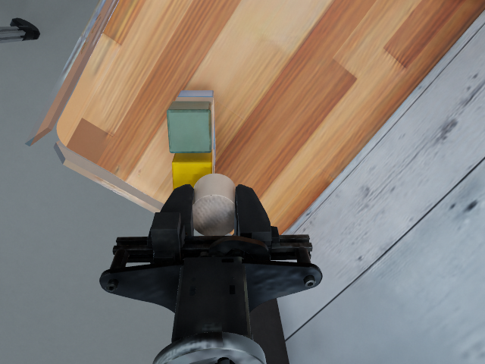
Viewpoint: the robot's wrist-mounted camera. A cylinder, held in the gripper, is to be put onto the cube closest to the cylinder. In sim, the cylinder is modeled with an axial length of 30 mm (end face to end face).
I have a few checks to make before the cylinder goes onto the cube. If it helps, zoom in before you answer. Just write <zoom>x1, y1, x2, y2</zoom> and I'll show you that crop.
<zoom>130, 130, 290, 290</zoom>
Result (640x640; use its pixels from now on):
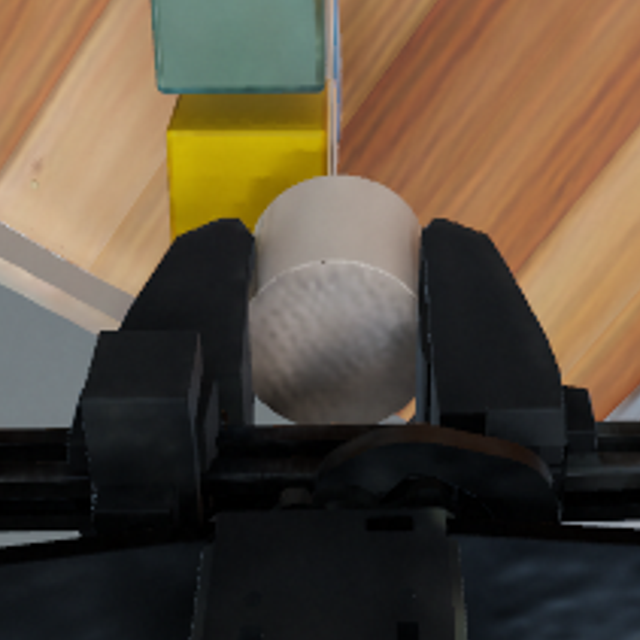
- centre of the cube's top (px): (247, 205)
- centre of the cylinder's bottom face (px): (339, 254)
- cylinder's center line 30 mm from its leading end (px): (336, 349)
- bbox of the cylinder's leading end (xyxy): [251, 174, 426, 329]
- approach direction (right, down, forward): [-0.05, -0.42, 0.90]
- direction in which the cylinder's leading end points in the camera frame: [-0.06, -0.43, 0.90]
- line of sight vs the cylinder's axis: 27 degrees
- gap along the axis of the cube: 22.2 mm
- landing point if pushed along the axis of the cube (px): (341, 197)

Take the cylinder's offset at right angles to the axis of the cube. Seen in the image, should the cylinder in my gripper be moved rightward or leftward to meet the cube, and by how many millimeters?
Leftward, 16.2 mm

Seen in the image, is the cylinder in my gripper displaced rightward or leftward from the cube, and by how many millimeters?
Rightward, 16.2 mm

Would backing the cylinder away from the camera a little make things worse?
No

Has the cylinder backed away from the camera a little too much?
No

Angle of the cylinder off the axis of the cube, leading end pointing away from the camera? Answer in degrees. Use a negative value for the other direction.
0
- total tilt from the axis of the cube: 0 degrees
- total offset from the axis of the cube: 16.6 mm
